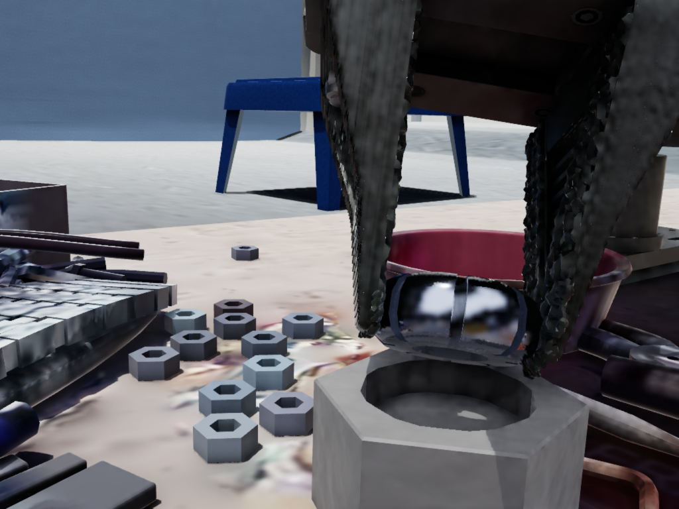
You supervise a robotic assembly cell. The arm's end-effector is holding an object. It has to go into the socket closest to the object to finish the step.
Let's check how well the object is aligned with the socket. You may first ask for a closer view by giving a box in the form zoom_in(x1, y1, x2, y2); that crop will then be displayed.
zoom_in(330, 199, 640, 509)
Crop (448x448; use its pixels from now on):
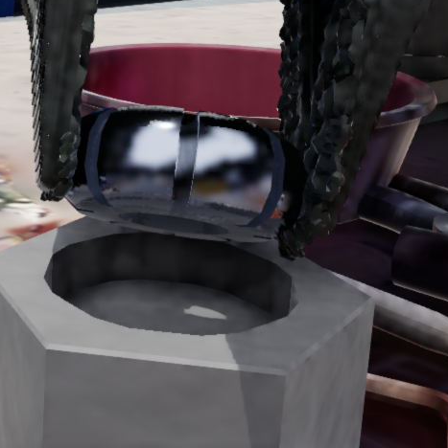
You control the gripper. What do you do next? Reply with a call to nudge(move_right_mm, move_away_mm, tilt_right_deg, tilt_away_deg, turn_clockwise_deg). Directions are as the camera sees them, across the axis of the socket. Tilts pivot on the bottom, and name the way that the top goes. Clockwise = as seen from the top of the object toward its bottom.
nudge(-0.1, -0.1, -3, -27, 0)
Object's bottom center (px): (173, 223)
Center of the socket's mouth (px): (169, 277)
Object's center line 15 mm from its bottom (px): (184, 134)
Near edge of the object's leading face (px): (178, 208)
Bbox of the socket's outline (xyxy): [43, 232, 297, 335]
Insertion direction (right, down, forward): [-0.03, 0.98, 0.20]
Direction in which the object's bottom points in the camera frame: [-0.16, 0.96, -0.25]
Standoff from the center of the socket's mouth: 9 mm
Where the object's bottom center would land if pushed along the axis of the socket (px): (169, 277)
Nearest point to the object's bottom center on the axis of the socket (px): (172, 223)
